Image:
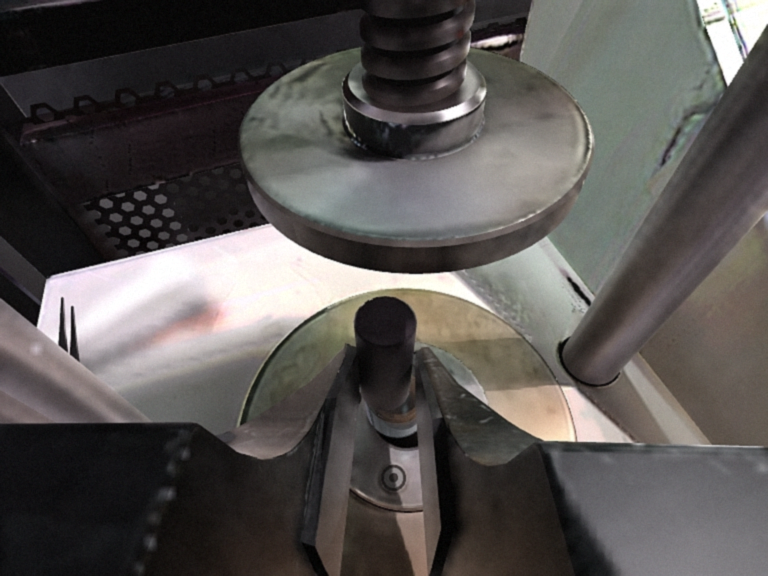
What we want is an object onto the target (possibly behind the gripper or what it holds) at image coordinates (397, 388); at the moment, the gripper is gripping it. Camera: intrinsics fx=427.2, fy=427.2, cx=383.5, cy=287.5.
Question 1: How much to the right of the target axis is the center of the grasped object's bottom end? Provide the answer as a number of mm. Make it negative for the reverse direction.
-4.4
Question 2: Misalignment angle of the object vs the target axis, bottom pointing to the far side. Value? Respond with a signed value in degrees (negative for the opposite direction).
0.0
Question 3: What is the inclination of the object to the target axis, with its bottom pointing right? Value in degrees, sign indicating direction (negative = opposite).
-1.3
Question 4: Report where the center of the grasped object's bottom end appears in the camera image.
[385, 387]
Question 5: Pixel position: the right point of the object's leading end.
[409, 387]
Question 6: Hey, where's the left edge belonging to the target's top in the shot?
[363, 389]
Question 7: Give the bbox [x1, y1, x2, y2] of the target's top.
[364, 359, 430, 420]
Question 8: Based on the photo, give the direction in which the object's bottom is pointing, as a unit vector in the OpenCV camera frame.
[0.00, 0.61, 0.79]
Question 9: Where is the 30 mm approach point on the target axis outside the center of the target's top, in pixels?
[397, 347]
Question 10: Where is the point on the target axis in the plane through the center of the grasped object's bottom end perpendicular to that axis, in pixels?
[397, 388]
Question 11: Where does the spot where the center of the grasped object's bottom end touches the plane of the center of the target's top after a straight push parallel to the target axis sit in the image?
[385, 388]
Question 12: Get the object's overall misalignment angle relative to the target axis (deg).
1.3°
